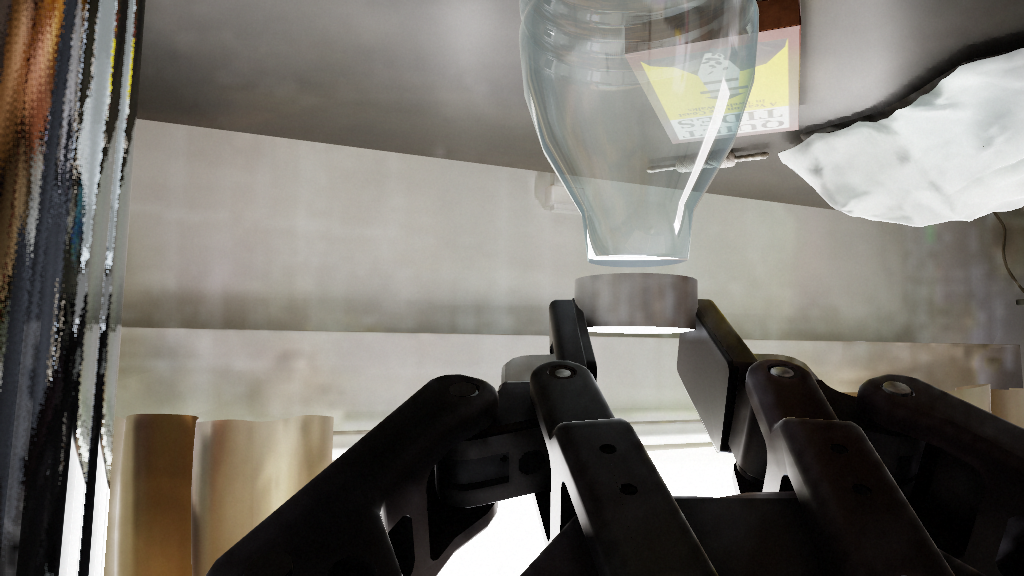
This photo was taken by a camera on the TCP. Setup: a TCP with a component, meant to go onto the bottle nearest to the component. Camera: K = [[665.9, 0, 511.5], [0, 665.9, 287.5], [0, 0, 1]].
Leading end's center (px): (635, 281)
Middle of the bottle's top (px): (637, 260)
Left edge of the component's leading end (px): (574, 281)
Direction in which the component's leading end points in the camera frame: [0.02, -0.99, 0.12]
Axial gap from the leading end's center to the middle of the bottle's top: 6 mm
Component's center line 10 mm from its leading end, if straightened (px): (635, 322)
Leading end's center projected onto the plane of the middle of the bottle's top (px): (634, 258)
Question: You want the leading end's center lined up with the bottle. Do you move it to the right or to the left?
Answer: Right
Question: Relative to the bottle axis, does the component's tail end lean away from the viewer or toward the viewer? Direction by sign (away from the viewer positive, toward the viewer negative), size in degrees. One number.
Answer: 0
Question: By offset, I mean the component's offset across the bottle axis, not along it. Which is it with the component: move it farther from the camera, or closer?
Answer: Move it farther from the camera, 4 mm.
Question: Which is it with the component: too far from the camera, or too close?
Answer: Too close to the camera, 4 mm.
